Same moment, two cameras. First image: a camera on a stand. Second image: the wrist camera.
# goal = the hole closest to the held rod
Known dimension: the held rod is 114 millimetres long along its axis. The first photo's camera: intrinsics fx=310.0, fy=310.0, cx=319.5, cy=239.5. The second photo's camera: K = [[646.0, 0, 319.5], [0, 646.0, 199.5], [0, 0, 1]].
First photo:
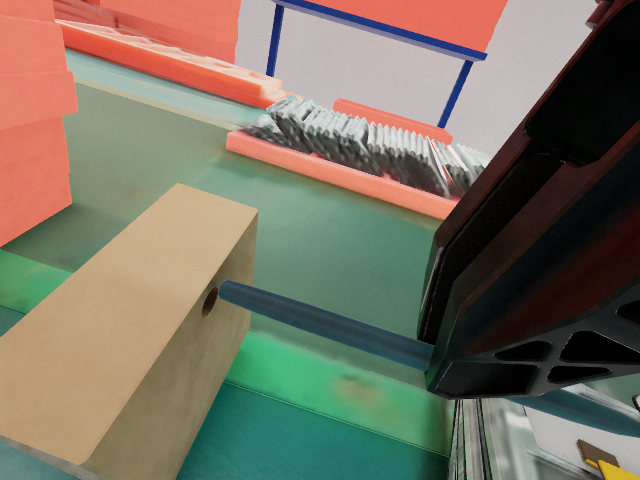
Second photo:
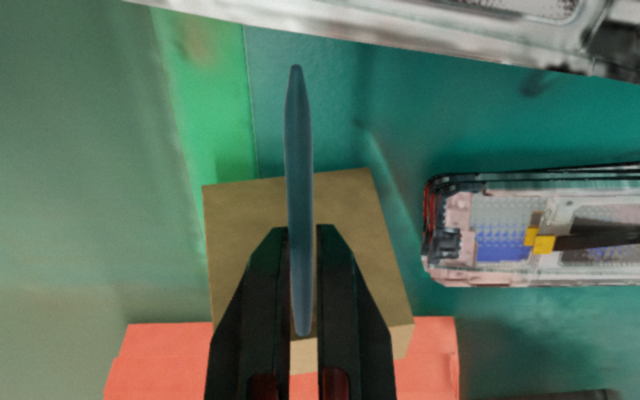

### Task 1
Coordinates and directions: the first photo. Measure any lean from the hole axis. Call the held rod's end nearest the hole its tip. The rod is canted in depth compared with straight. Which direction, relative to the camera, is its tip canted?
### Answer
Toward the camera
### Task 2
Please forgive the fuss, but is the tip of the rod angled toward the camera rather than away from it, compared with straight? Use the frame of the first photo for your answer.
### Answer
Yes
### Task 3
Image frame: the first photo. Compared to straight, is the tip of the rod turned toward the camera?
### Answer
Yes
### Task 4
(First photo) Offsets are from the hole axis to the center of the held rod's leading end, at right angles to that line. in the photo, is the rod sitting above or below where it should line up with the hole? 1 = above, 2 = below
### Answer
1
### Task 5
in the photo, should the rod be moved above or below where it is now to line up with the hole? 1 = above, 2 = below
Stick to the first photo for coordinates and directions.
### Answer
2
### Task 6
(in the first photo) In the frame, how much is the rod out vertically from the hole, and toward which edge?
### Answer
4.2 mm, toward the top edge
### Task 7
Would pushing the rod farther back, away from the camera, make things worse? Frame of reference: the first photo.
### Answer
No
